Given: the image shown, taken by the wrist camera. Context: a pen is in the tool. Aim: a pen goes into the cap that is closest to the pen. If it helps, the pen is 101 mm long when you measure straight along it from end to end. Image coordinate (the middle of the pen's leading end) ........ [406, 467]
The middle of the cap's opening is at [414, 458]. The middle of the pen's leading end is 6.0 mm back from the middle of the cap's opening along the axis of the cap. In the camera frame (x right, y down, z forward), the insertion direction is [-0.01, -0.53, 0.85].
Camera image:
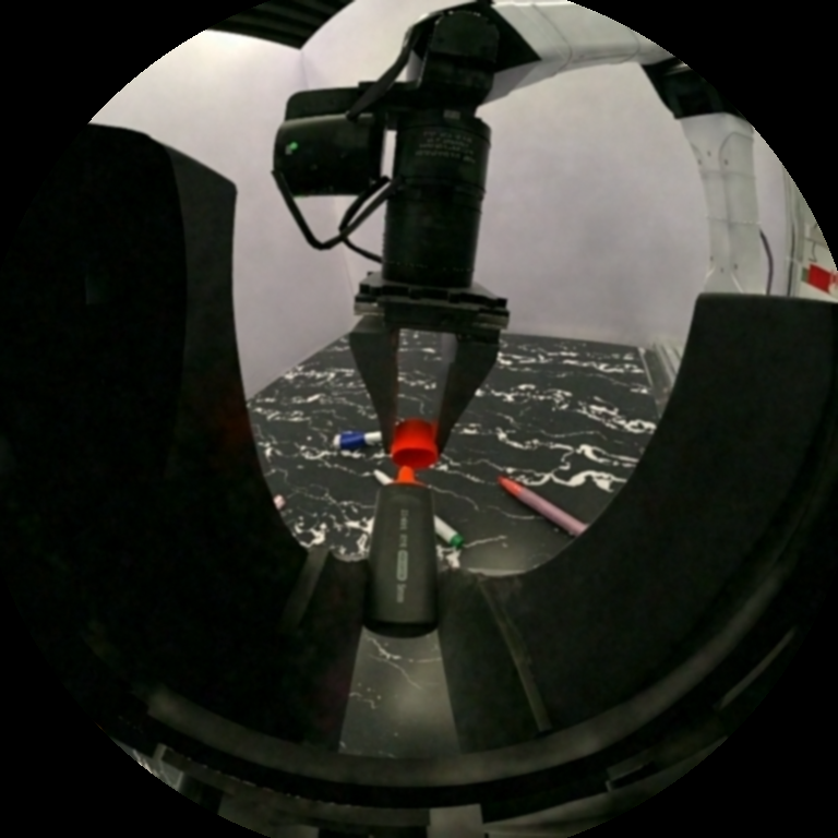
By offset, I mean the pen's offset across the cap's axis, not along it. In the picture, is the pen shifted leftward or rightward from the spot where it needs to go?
It's shifted leftward.
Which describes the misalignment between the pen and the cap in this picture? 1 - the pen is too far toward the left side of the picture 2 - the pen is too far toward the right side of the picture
1
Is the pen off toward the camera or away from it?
away
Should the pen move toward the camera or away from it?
toward
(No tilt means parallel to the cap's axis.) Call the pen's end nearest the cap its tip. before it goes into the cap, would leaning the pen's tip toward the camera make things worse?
no
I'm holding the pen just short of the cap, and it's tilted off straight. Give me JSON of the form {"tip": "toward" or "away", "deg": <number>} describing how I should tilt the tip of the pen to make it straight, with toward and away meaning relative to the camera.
{"tip": "toward", "deg": 10}
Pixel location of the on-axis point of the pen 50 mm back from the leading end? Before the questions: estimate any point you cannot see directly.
[403, 526]
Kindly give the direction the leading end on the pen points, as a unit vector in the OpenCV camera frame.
[-0.01, -0.38, 0.93]
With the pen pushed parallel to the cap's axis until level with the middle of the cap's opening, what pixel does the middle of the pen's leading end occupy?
[406, 460]
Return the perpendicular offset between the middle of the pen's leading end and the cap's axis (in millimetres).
4.6 mm
